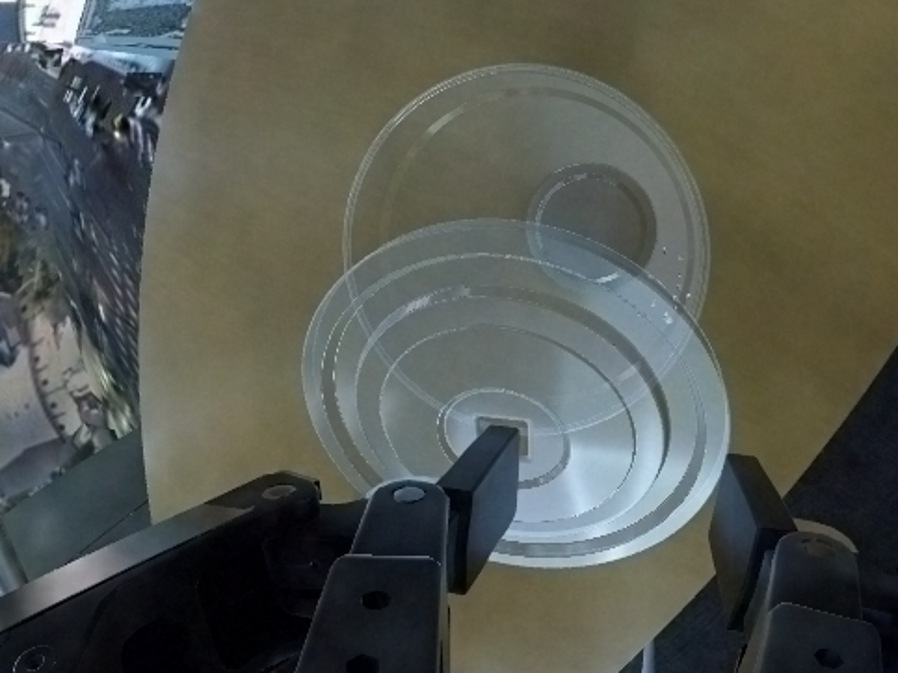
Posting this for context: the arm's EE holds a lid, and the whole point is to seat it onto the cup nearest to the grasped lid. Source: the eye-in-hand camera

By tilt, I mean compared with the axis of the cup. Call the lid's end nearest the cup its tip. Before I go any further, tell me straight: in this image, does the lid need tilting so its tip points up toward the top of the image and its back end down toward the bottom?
No

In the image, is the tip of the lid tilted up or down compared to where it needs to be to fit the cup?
up

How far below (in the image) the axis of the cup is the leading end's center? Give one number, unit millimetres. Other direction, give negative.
36

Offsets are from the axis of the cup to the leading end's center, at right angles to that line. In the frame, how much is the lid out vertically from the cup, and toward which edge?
36 mm, toward the bottom edge

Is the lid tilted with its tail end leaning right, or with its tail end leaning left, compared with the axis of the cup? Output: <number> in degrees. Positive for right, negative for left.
5

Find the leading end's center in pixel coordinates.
[506, 427]

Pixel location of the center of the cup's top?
[506, 256]

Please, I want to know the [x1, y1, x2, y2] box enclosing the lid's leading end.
[313, 218, 726, 553]

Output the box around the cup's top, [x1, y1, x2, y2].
[341, 60, 710, 435]

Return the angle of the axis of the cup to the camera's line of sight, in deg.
20°

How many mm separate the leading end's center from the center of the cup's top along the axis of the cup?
18 mm

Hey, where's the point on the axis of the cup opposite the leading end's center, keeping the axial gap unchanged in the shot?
[478, 267]

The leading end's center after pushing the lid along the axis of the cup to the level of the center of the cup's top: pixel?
[528, 398]

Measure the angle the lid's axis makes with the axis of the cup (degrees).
17°
